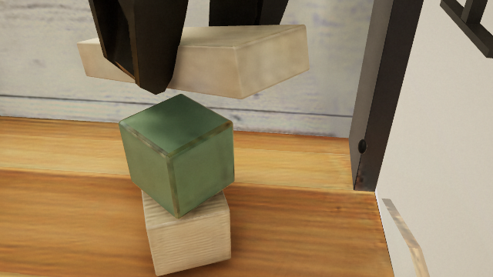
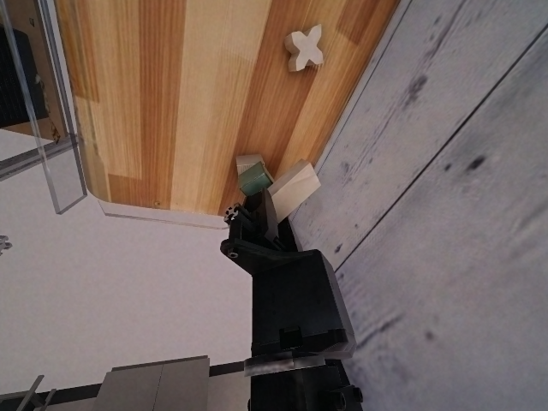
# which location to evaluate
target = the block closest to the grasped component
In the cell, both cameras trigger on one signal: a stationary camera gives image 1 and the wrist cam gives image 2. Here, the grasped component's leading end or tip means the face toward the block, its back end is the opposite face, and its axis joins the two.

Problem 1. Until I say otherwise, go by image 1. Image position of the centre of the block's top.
[175, 120]

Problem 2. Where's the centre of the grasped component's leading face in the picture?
[181, 74]

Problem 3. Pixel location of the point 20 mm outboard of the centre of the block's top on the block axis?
[169, 68]

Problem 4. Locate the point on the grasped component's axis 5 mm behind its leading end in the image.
[178, 60]

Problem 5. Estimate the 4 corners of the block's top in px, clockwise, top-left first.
[115, 120], [181, 91], [235, 120], [168, 158]

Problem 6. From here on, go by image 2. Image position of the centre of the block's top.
[260, 190]

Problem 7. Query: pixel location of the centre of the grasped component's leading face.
[272, 200]

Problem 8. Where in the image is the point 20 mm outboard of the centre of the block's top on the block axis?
[263, 202]

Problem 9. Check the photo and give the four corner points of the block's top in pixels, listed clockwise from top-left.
[238, 188], [265, 171], [280, 192], [255, 208]

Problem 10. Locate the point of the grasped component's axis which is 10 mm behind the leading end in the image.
[277, 205]

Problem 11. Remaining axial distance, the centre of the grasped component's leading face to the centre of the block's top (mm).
12.6 mm

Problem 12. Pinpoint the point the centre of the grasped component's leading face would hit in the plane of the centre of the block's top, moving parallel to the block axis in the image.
[270, 193]

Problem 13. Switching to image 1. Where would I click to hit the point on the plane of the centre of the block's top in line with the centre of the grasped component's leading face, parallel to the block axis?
[184, 104]

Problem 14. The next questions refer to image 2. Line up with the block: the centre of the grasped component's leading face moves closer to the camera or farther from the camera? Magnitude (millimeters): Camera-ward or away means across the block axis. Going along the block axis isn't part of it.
Closer, 6.9 mm

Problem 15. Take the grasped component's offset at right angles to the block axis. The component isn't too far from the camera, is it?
Yes, it is.

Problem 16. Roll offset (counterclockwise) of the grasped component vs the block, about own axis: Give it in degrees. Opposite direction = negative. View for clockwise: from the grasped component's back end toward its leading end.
1.1

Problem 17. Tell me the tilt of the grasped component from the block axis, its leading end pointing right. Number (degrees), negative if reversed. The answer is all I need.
-15.6

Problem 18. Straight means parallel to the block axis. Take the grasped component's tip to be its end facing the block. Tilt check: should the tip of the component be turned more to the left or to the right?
right

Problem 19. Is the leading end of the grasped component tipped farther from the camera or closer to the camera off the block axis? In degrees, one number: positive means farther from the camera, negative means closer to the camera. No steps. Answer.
0.6

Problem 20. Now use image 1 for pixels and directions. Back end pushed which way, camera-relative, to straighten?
Toward the camera.

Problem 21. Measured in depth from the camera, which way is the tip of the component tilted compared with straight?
Toward the camera

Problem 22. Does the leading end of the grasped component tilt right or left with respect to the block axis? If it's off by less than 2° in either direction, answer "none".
Right
